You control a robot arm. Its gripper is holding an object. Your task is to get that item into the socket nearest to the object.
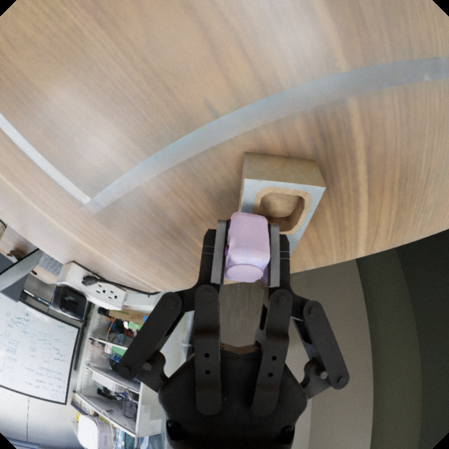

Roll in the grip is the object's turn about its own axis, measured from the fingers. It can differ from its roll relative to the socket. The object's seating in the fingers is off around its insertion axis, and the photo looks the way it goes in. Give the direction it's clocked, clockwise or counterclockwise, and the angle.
clockwise, 6°
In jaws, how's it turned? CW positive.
+6°
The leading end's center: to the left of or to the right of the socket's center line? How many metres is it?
Left, 0.0231 m
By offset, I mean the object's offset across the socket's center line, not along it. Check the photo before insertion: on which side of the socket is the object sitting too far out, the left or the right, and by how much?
The left, 23.1 mm
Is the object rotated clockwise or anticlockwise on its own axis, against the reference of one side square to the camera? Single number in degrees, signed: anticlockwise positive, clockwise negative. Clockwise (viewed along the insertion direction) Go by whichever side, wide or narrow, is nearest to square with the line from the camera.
-11
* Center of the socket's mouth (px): (280, 214)
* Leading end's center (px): (245, 227)
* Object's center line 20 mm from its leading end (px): (245, 253)
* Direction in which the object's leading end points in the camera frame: [0.07, -0.77, 0.63]
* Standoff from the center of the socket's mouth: 0.0105 m
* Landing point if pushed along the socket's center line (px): (245, 214)
